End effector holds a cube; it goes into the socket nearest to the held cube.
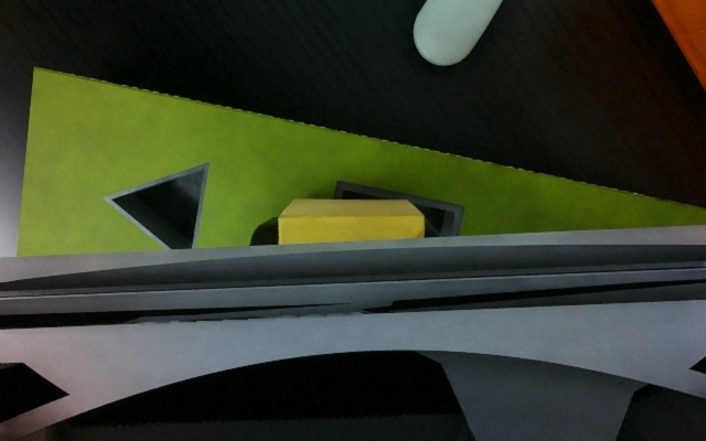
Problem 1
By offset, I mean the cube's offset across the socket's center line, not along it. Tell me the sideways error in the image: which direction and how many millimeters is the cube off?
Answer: Left, 11.0 mm
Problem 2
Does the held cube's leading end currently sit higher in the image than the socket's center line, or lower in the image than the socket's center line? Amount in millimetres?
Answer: higher, 1.3 mm
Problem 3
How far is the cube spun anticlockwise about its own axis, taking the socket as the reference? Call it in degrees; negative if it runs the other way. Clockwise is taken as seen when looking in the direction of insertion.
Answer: +11
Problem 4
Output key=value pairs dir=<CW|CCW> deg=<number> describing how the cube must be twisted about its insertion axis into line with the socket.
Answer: dir=CW deg=11
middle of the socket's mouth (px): (388, 255)
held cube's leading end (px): (352, 254)
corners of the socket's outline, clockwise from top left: (343, 189), (458, 212), (431, 319), (321, 297)
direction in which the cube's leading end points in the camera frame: [-0.01, -0.16, 0.99]
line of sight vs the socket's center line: 15°
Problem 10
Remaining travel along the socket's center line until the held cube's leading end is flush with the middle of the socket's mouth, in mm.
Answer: Unclear from nearly end-on: about 0 to 9 mm. A look from the side would help.
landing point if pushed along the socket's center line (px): (352, 251)
